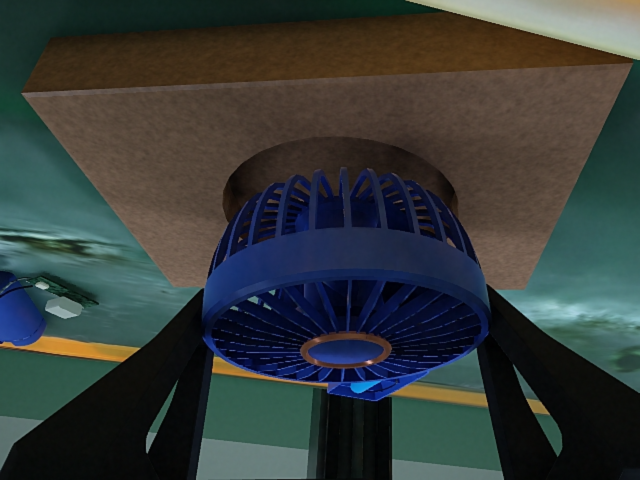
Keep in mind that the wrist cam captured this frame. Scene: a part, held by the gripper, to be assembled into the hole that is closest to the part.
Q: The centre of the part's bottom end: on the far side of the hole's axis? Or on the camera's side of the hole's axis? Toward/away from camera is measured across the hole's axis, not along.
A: camera's side

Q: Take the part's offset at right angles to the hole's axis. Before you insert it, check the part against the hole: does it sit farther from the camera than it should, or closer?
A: Closer

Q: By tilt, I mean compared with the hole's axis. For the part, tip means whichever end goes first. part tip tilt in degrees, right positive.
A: -5

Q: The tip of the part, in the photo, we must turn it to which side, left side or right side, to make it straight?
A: right

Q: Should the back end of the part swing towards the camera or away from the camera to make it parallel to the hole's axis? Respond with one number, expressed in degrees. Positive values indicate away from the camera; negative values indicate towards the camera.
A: 1
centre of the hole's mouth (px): [339, 218]
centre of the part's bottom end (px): [340, 220]
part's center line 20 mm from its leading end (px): [342, 271]
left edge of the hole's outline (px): [223, 211]
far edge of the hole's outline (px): [335, 273]
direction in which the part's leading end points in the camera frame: [-0.01, -0.84, 0.54]
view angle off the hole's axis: 56°
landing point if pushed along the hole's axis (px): [341, 210]
